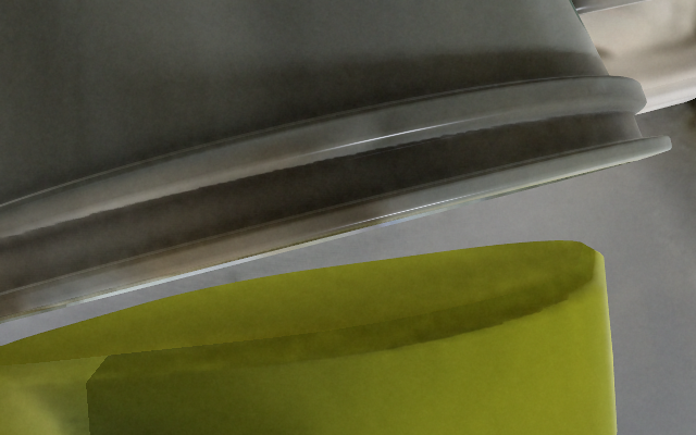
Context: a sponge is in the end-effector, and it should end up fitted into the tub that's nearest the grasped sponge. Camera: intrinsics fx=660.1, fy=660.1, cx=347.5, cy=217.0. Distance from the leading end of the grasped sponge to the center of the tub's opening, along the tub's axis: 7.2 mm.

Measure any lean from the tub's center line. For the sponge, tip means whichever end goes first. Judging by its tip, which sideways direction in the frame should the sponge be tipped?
Left

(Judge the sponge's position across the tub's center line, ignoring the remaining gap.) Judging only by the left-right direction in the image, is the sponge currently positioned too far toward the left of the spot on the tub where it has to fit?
Yes

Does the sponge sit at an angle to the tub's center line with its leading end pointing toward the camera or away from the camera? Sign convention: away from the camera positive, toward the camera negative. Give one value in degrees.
-2

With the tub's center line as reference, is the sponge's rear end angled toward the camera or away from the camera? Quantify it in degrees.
2° away
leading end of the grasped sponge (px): (302, 289)
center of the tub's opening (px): (295, 244)
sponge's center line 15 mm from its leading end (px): (318, 386)
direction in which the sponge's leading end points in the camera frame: [-0.17, -0.99, 0.00]
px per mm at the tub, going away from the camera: 0.1
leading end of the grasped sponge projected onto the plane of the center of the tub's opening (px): (290, 244)
